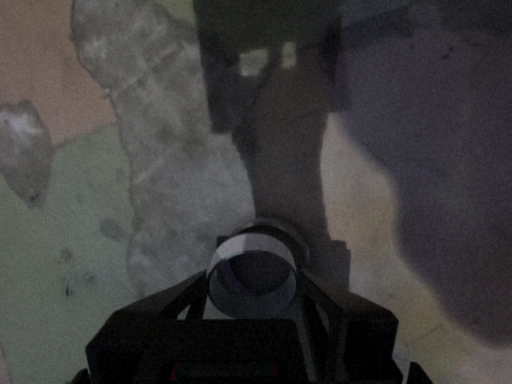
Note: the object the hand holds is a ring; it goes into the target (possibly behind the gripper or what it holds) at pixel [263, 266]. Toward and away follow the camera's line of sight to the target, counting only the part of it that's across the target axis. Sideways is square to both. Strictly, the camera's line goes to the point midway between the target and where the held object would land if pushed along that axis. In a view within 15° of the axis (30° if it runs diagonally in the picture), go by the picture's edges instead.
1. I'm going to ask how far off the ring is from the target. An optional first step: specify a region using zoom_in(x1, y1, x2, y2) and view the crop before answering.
zoom_in(170, 180, 340, 350)
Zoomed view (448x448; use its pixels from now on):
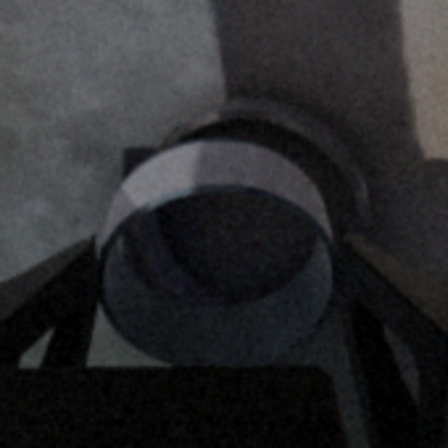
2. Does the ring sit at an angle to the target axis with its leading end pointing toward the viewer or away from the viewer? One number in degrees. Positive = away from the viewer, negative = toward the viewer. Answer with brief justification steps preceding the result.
Leading end at (217, 230)
20 mm back along its center line: (218, 285)
If it were straight, that would be at (202, 265)
The difference has a component of 14.3 px away from the viewer
At about 3.74 px/mm, that's 14.3 / 3.74 = 3.8 mm
Its back end leans asin(3.8 / 20) = 11° that way, so its leading end points toward the viewer
Answer: -11
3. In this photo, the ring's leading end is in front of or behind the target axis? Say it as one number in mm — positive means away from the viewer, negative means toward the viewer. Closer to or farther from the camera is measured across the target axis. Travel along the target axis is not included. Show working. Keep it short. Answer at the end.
Leading end at (217, 230), target at (247, 227)
Gap along the axis ≈ 16.6 mm
Pushed straight in, it lands at (228, 206)
Its miss has a component of 11.4 px toward the viewer
Scale that way ≈ 3.1 px/mm
Offset = 11.4 / 3.1 = 3.7 mm
Answer: -3.7
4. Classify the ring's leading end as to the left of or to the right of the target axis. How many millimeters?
7.7 mm left
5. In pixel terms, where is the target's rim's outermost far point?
(210, 322)
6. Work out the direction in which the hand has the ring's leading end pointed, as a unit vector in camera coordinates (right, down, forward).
[-0.03, -0.39, 0.92]
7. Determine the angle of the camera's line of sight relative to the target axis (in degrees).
26
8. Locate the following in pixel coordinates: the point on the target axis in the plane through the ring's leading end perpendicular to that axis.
(238, 253)
